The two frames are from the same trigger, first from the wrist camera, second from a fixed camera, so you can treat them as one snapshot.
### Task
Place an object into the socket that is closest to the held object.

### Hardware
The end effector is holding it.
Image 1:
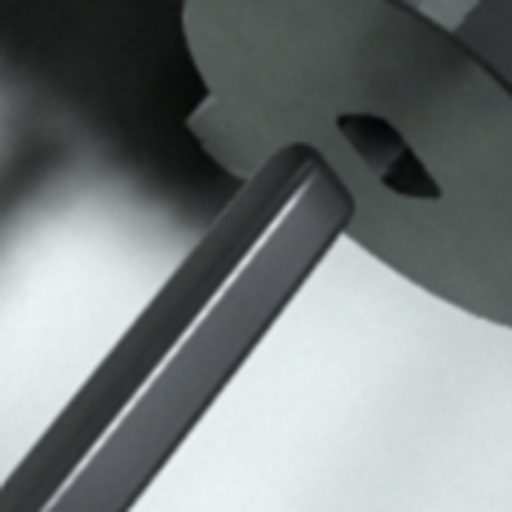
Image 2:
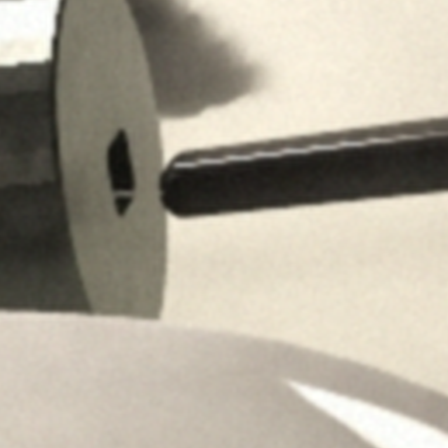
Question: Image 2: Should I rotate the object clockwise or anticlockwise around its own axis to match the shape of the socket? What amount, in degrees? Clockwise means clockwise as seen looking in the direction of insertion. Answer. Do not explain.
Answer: 6° anticlockwise

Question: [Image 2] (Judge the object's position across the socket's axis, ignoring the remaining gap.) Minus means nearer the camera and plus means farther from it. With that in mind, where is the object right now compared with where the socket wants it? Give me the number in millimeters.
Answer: -3 mm

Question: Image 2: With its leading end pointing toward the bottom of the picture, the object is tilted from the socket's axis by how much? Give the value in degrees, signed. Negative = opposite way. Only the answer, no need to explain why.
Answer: 0

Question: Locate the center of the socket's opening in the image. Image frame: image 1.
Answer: x=388, y=156

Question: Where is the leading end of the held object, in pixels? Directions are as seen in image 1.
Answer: x=326, y=168

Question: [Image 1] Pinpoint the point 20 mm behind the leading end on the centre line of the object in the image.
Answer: x=212, y=309

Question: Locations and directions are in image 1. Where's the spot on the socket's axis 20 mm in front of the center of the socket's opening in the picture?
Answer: x=279, y=290

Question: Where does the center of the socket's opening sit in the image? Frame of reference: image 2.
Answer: x=121, y=172

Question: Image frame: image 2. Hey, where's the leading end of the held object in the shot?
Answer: x=163, y=186

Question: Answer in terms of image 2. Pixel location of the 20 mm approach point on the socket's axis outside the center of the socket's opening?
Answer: x=268, y=158

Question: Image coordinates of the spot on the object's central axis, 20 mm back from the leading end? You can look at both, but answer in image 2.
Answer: x=315, y=171

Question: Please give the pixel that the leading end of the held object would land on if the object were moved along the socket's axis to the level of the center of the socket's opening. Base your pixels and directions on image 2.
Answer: x=116, y=191

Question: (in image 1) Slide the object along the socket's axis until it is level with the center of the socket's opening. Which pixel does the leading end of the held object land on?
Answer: x=359, y=127
